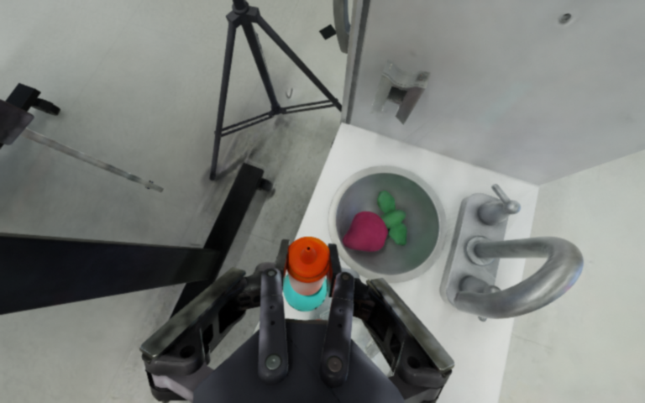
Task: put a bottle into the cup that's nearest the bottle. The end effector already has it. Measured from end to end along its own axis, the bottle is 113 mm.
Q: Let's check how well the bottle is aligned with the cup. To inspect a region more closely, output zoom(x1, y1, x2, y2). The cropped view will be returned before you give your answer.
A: zoom(260, 210, 410, 360)
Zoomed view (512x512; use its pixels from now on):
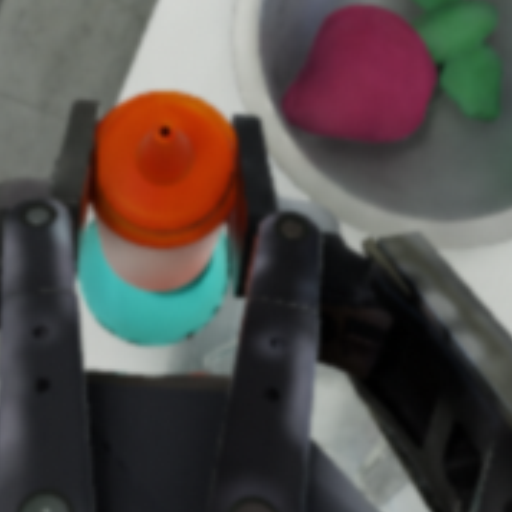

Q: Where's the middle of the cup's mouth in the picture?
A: (154, 264)

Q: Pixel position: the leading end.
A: (158, 231)

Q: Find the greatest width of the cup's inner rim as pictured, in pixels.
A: 154 px

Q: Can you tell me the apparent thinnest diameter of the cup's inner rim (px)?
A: 146 px

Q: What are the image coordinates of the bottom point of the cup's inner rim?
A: (152, 344)

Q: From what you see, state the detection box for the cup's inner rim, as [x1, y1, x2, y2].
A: [80, 189, 227, 343]

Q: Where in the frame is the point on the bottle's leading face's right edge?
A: (216, 232)

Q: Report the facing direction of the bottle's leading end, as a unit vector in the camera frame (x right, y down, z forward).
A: [-0.07, 0.45, 0.89]

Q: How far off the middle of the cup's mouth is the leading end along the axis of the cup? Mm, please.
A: Unclear when looking along the axis: roughly 0 to 19 mm. A look from the side would help.

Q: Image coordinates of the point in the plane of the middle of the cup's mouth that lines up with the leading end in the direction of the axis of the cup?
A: (159, 230)

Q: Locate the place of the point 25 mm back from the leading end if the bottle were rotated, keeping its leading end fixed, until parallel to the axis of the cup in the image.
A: (151, 238)

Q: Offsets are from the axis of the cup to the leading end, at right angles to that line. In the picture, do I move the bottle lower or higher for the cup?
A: Move it lower in the picture.

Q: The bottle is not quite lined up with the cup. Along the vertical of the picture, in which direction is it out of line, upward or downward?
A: Upward

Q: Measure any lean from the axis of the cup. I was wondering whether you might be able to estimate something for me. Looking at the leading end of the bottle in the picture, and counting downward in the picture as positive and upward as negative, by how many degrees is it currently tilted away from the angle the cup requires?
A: +13°

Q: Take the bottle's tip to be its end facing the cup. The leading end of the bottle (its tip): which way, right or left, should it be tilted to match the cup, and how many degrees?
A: Right, 5°

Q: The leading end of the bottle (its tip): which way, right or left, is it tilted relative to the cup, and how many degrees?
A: Left, 5°

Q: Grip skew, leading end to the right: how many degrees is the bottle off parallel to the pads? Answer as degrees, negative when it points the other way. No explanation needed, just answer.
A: +2
